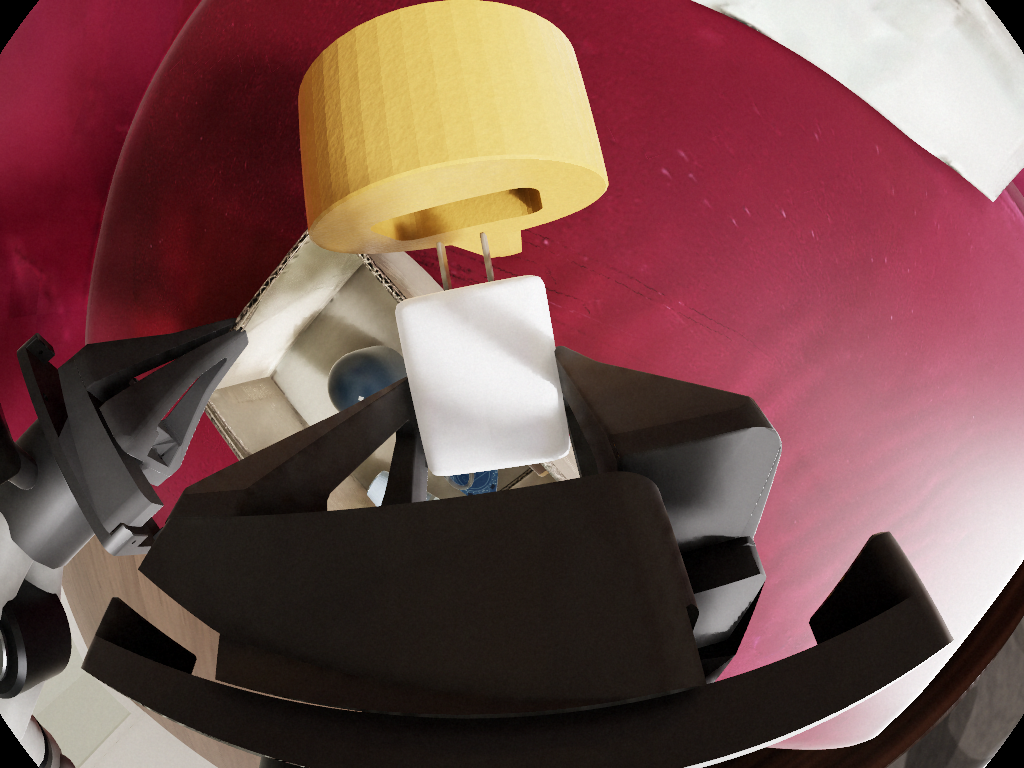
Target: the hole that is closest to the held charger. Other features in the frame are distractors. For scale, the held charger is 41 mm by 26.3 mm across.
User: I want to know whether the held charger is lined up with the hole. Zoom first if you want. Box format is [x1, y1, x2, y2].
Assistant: [230, 170, 610, 550]
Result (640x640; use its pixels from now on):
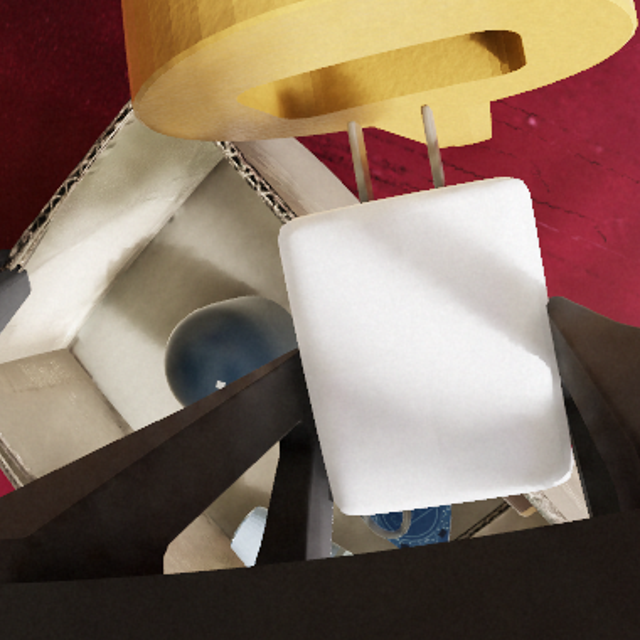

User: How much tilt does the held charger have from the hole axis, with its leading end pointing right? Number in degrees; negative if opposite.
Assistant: 0

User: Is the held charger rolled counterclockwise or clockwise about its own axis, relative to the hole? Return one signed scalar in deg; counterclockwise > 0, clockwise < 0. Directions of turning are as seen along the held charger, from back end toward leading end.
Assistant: -4

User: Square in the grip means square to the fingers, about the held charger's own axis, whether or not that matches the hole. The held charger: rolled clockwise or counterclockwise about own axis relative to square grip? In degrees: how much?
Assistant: Clockwise, 1°

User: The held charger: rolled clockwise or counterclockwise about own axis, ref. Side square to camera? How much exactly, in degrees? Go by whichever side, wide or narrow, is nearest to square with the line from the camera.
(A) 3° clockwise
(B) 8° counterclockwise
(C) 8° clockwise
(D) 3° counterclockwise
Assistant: B

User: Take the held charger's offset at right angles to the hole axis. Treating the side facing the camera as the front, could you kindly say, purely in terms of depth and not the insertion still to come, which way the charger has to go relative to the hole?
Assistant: Toward the front
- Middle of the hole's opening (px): [387, 78]
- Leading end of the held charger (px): [389, 114]
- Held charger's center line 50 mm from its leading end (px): [442, 402]
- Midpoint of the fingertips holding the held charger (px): [434, 353]
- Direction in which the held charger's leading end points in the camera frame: [-0.17, -0.97, -0.16]
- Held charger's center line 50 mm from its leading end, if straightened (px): [442, 401]
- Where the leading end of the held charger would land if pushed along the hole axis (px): [383, 82]
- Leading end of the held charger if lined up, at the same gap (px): [393, 111]
